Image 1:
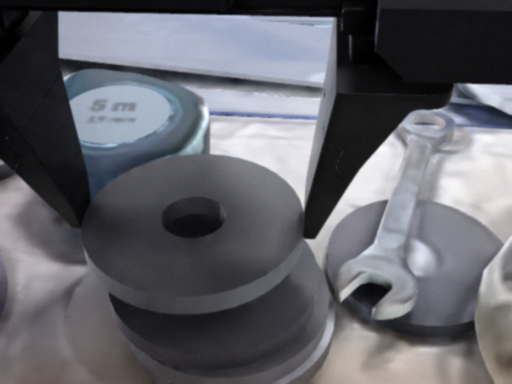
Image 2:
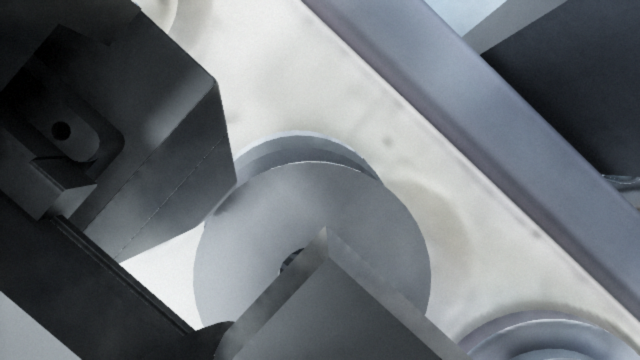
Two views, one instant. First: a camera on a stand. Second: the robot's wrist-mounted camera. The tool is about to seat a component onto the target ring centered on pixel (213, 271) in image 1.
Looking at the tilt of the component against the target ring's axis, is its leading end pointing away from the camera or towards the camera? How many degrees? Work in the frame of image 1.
1° towards

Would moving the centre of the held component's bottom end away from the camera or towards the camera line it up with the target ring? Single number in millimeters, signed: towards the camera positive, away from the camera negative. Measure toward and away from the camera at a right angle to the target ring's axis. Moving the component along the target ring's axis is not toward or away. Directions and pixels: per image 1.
2
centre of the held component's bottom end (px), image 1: (195, 233)
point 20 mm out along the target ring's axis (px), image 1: (211, 229)
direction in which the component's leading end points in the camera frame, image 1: [0.02, 0.79, 0.61]
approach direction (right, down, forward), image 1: [0.00, 0.78, 0.63]
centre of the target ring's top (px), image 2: (303, 248)
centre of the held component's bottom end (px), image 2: (312, 273)
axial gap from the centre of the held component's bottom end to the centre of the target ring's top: 16 mm
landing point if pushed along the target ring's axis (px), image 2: (312, 261)
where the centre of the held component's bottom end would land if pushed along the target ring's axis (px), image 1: (197, 268)
